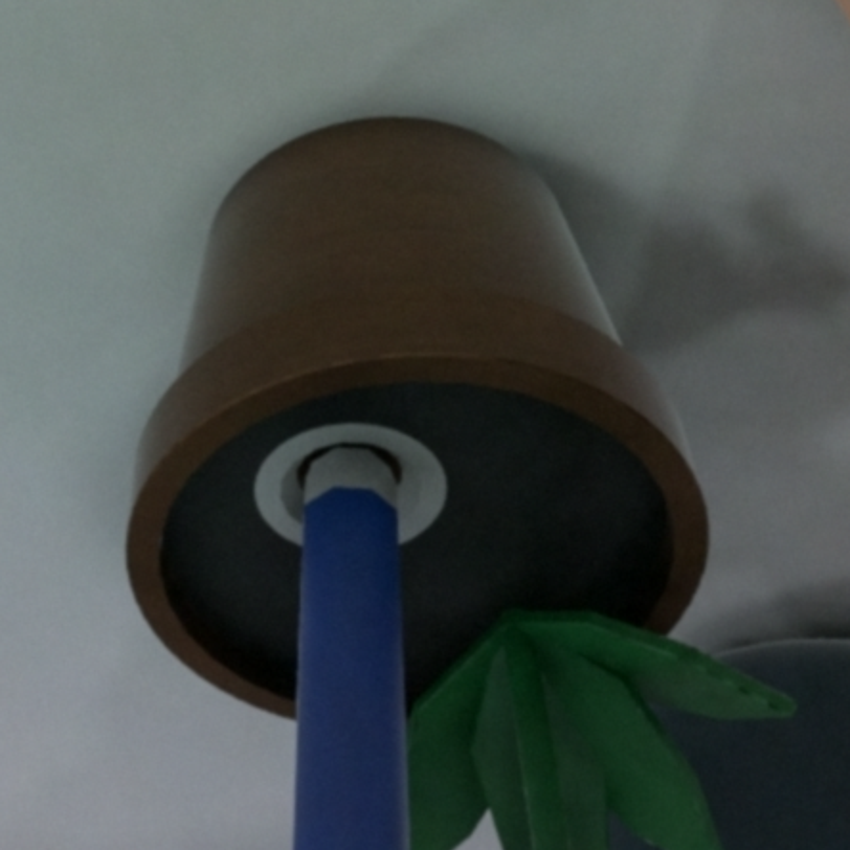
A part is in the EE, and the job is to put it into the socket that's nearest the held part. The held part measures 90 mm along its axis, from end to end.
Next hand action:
Swing the part's tail end 2.3 degrees to the right and 3.3 degrees further from the camera, pivoting on its leading end. Move the part 4.4 mm further from the camera. Then push it straight in.
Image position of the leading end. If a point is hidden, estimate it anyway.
(349, 474)
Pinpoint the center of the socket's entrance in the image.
(350, 491)
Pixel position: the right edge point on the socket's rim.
(416, 488)
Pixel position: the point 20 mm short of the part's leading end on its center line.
(350, 616)
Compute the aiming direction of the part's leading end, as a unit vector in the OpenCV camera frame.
[0.07, -0.53, 0.85]
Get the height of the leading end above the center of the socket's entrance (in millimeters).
1.4
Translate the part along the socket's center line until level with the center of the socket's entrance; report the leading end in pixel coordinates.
(349, 465)
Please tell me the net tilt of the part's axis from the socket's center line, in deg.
4.1
